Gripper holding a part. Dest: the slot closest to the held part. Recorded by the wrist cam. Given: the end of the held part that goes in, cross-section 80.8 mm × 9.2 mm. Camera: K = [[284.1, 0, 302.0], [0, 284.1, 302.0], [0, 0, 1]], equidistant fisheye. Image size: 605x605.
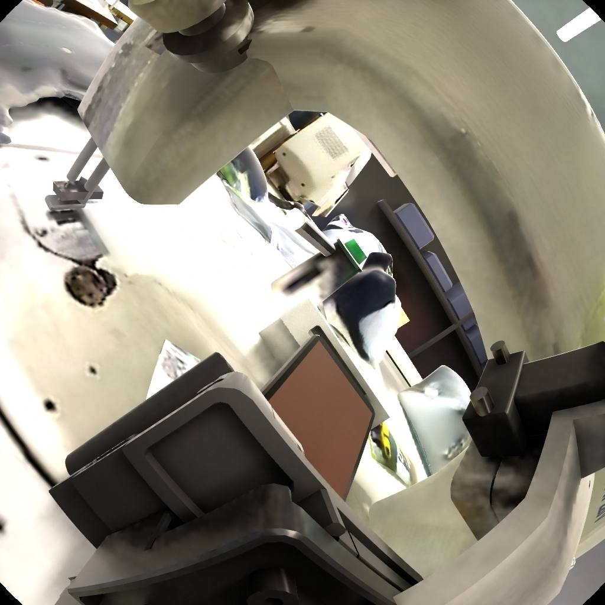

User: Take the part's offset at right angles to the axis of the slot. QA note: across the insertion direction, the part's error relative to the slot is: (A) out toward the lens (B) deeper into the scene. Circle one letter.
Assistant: B

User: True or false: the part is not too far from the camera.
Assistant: False

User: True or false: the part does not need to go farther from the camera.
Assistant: True

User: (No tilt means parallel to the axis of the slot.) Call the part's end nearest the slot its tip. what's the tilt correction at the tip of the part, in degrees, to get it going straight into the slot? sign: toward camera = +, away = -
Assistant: -11°

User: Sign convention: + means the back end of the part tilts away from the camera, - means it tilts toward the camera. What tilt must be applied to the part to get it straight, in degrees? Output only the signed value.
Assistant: -11

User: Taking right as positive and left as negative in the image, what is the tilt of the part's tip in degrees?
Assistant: 24°

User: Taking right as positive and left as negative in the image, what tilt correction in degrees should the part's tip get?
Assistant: -24°

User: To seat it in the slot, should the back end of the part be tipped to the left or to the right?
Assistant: right

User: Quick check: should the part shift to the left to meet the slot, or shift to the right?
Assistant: It should shift to the left.
